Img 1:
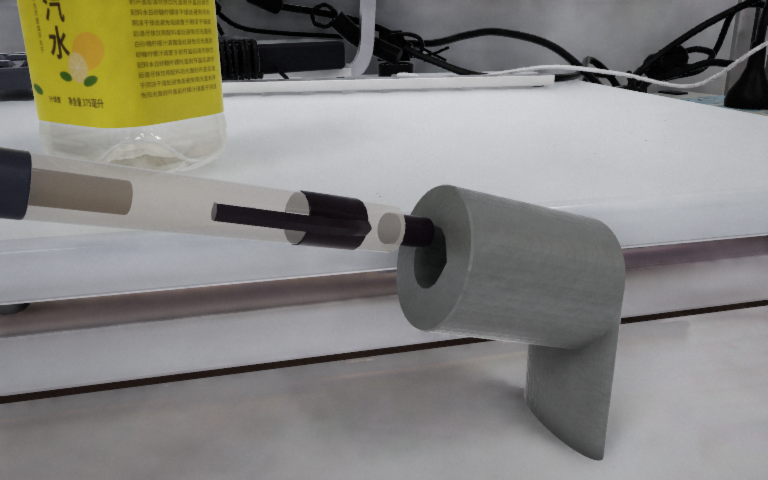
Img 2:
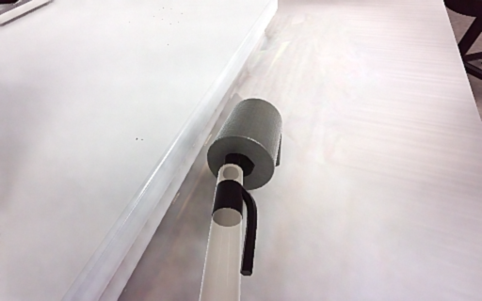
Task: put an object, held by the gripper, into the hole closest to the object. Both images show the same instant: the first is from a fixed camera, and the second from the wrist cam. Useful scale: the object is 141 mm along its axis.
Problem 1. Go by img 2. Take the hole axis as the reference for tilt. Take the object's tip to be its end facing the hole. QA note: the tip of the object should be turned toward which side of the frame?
Right

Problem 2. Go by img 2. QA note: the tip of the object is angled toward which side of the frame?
Left

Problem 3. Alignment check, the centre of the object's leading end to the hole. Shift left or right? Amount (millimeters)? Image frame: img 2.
right, 5 mm

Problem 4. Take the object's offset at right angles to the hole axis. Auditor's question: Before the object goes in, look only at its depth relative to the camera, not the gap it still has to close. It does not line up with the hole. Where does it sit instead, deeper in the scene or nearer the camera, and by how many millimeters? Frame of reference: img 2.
Nearer the camera, 3 mm

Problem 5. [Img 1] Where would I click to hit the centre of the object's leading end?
[425, 232]

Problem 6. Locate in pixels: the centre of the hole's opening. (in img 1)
[430, 257]

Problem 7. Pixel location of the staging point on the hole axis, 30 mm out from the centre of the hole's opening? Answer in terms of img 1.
[306, 235]

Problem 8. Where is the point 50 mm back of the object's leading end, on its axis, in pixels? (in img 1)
[219, 208]

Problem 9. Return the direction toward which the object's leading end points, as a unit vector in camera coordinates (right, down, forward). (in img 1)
[0.81, 0.08, 0.59]

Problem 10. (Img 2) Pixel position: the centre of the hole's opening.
[239, 165]

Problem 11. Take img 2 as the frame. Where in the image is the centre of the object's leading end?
[232, 158]

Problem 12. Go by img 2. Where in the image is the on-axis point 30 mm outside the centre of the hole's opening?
[221, 213]

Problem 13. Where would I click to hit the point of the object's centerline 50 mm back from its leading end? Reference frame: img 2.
[222, 262]

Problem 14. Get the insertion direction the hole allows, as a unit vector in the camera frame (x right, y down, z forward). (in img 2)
[0.23, -0.57, 0.79]

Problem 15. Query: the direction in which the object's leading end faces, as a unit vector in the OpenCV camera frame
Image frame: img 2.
[0.03, -0.59, 0.80]

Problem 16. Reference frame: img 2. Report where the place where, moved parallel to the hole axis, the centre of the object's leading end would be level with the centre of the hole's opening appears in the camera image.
[232, 157]

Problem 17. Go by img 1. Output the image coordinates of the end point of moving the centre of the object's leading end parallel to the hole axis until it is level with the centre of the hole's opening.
[430, 233]

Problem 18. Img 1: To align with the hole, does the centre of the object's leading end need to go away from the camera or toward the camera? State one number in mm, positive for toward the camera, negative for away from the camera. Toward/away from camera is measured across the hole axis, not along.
2

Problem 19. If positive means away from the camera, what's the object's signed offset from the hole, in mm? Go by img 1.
+2 mm
